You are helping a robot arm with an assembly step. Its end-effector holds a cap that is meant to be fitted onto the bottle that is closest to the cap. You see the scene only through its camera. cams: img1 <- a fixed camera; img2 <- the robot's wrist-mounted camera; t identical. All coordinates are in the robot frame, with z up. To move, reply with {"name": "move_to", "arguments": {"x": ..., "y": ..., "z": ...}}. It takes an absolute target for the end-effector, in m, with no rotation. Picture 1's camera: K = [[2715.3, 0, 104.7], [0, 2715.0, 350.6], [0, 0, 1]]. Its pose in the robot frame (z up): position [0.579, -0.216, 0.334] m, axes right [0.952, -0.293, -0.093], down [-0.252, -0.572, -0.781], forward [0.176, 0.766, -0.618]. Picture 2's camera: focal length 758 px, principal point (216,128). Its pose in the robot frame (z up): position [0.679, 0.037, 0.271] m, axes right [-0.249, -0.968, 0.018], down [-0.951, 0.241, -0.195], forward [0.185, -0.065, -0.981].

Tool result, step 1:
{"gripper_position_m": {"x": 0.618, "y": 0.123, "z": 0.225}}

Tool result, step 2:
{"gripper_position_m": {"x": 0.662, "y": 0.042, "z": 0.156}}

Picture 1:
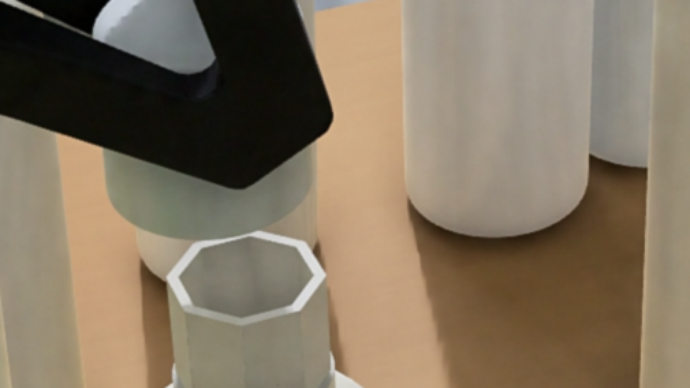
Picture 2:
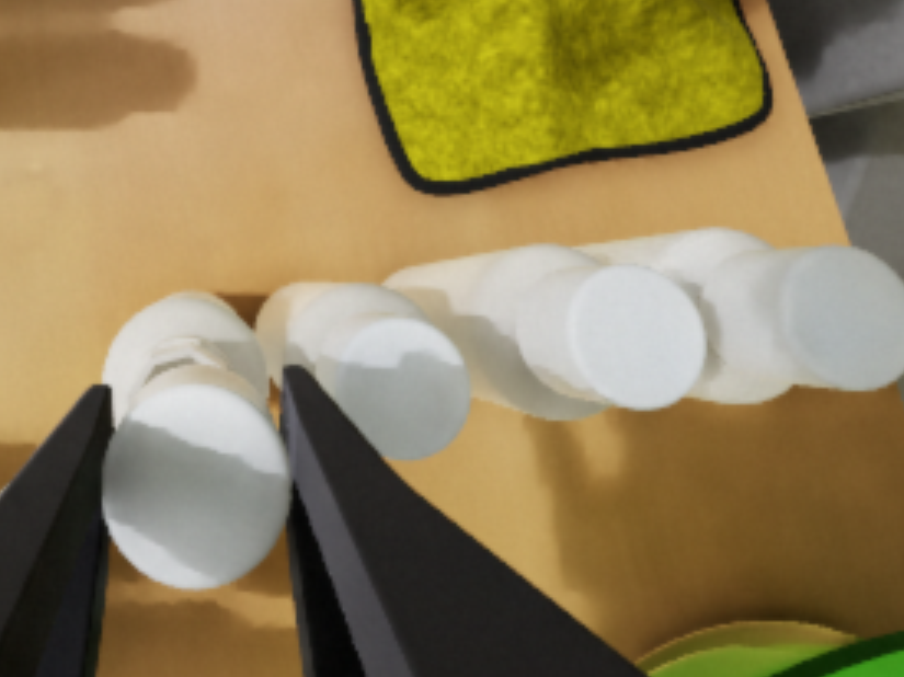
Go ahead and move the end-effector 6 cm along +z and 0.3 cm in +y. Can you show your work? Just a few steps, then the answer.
Now at {"x": 0.662, "y": 0.042, "z": 0.156}
Move by {"x": 0.000, "y": 0.003, "z": 0.060}
x: 0.662 + 0.000 = 0.662
y: 0.042 + 0.003 = 0.045
z: 0.156 + 0.060 = 0.216
So: {"name": "move_to", "arguments": {"x": 0.662, "y": 0.045, "z": 0.216}}

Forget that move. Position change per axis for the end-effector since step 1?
{"x": 0.044, "y": -0.081, "z": -0.069}

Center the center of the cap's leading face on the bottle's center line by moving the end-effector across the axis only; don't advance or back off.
{"name": "move_to", "arguments": {"x": 0.666, "y": 0.044, "z": 0.156}}
